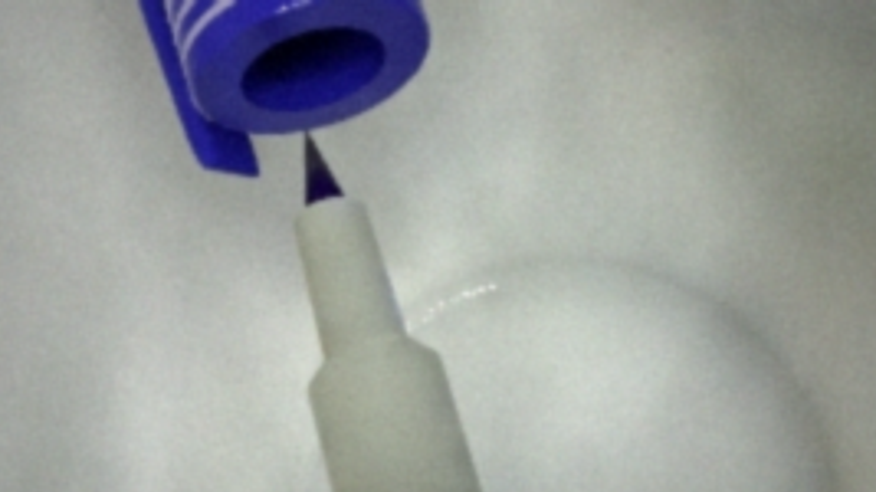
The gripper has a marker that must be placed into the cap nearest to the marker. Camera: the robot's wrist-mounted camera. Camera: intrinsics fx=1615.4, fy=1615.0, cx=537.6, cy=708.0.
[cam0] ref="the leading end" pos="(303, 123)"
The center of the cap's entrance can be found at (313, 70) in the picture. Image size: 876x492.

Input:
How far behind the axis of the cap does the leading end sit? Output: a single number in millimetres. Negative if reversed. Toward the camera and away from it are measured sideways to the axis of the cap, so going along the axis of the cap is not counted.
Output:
2
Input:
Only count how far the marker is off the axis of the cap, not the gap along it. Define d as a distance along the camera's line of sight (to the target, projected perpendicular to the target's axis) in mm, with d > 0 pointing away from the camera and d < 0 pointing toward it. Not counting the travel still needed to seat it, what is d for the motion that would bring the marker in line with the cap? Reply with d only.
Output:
-2
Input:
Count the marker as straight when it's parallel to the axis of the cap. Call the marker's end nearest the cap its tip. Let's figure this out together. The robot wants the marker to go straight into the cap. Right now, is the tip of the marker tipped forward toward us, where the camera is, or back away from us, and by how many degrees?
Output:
Back away from us, 6 degrees.
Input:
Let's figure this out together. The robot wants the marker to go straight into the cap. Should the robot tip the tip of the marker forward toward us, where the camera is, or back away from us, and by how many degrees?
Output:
Forward toward us, 6 degrees.
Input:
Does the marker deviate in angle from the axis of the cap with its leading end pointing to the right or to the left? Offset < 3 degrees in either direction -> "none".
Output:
none
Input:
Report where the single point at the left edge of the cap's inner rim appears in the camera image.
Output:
(241, 92)
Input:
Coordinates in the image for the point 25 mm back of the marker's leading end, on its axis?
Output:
(389, 428)
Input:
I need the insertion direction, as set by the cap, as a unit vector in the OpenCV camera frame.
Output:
[-0.29, -0.95, 0.09]
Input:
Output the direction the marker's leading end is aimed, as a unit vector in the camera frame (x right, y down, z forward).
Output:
[-0.27, -0.94, 0.20]
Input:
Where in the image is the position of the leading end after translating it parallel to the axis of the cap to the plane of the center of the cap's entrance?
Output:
(293, 89)
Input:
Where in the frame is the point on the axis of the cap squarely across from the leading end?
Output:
(324, 105)
